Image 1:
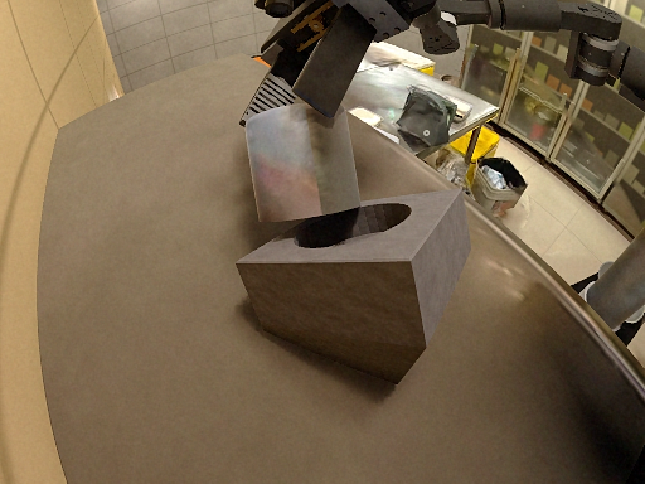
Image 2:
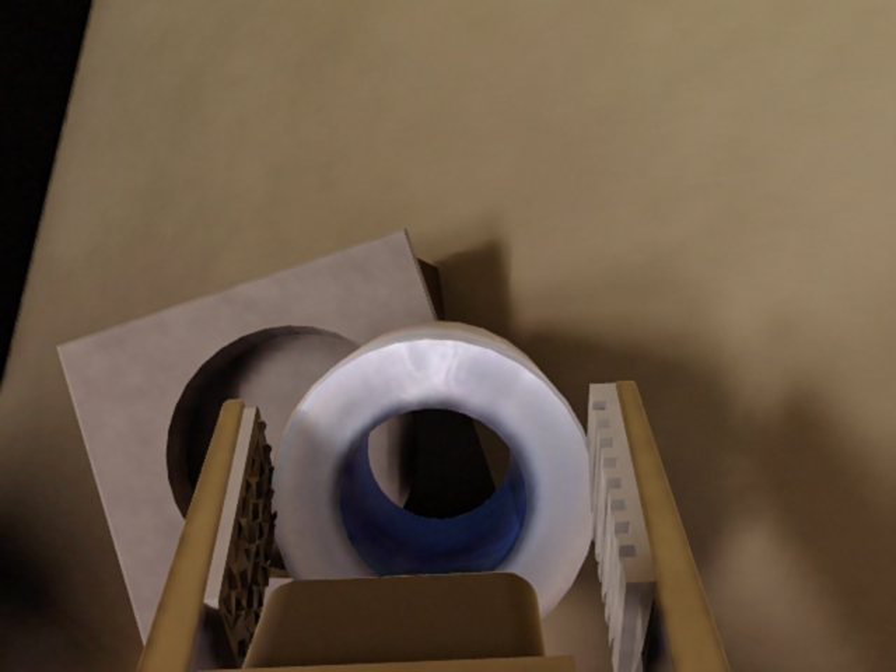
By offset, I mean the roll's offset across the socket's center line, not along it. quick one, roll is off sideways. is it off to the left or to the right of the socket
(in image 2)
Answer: to the right
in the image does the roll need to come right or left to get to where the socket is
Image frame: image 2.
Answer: left
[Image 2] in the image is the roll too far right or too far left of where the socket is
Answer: too far right
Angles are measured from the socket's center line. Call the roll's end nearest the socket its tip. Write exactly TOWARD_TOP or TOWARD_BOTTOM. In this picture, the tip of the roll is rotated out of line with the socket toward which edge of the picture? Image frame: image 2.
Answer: TOWARD_TOP
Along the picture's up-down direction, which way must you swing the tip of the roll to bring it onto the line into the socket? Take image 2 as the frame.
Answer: Downward
